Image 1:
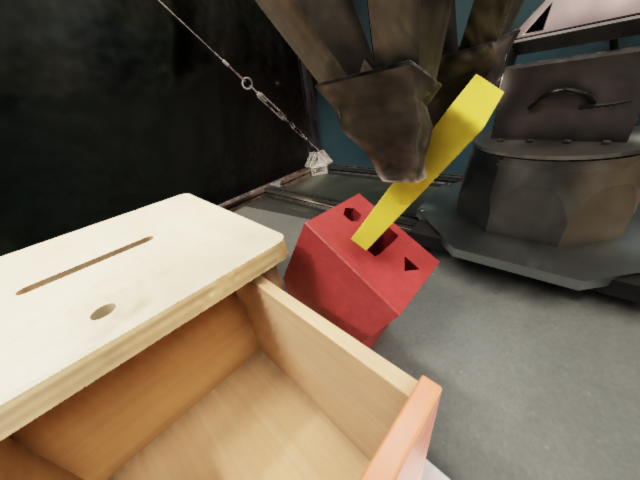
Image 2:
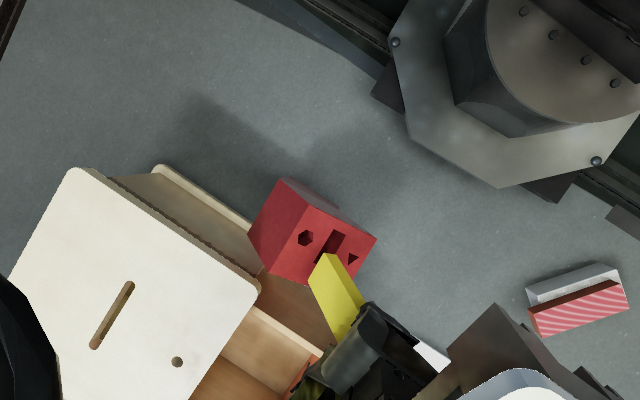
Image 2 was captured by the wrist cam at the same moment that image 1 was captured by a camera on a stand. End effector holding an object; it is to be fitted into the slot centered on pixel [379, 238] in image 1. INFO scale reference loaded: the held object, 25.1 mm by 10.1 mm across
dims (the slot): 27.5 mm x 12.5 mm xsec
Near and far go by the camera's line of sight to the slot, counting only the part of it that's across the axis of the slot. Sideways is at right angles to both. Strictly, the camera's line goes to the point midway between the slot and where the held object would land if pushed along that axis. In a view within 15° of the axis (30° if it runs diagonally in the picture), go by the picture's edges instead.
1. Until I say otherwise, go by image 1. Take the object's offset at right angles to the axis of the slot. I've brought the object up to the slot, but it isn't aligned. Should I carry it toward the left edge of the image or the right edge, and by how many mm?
The right edge, 7.4 mm
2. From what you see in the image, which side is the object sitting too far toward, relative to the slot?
The left
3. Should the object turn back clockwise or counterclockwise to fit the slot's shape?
clockwise
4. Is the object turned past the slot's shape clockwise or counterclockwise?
counterclockwise
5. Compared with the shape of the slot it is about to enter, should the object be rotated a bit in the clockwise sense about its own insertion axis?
Yes
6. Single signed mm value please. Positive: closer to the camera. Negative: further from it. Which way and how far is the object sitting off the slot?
10.3
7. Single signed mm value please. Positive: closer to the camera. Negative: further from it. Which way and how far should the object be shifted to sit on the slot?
-10.3
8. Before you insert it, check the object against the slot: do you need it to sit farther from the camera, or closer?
Farther
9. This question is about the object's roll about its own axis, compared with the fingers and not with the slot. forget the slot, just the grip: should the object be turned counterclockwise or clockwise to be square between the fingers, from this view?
clockwise
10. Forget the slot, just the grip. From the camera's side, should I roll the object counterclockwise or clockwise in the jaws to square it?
clockwise
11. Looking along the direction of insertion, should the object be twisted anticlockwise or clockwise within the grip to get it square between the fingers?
clockwise
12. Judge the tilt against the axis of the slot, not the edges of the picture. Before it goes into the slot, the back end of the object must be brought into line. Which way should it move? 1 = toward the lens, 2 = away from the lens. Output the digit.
2
